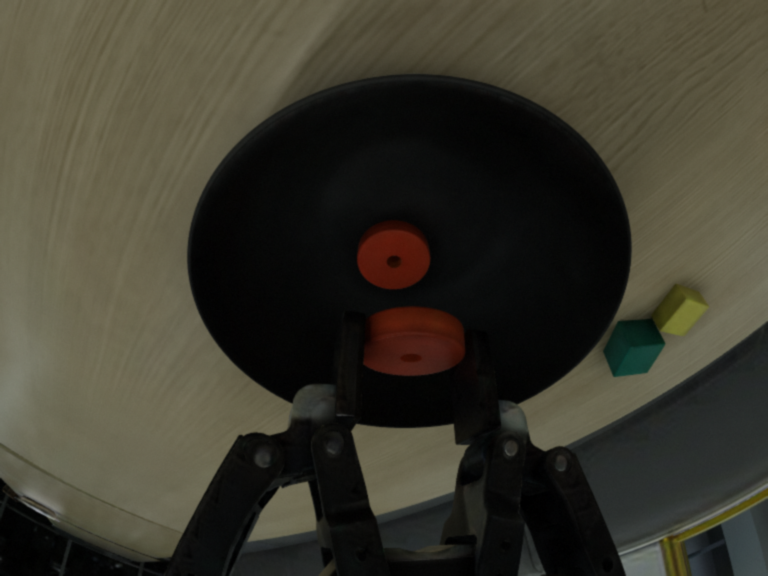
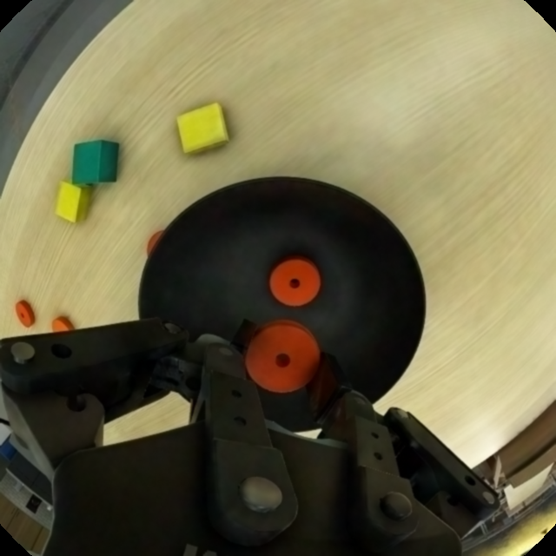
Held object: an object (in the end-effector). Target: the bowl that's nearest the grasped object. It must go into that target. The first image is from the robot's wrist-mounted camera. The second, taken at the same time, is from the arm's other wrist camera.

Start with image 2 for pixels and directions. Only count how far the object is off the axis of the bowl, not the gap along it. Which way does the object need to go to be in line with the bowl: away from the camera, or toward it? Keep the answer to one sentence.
It needs to go toward the camera.
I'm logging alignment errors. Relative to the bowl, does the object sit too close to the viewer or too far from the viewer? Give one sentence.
It sits too far from the viewer.
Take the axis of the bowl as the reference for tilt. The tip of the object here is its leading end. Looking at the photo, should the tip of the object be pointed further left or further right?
It should be pointed further right.
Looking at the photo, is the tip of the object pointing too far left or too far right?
It's pointing too far left.
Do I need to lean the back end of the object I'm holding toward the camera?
No.
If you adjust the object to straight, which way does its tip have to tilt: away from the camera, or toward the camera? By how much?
Toward the camera, 16 degrees
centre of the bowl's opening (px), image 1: (412, 317)
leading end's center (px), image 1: (410, 331)
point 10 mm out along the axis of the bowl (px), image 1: (413, 337)
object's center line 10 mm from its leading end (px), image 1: (411, 357)
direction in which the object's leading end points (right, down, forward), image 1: [0.02, -0.84, 0.54]
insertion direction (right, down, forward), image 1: [0.02, -0.66, 0.75]
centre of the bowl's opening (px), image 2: (280, 342)
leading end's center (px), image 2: (281, 353)
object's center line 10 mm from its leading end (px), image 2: (282, 360)
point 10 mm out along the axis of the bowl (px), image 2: (280, 352)
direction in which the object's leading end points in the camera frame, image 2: [-0.02, -0.06, 1.00]
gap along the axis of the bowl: 8.2 mm
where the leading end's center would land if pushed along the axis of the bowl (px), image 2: (282, 344)
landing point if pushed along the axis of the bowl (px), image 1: (410, 314)
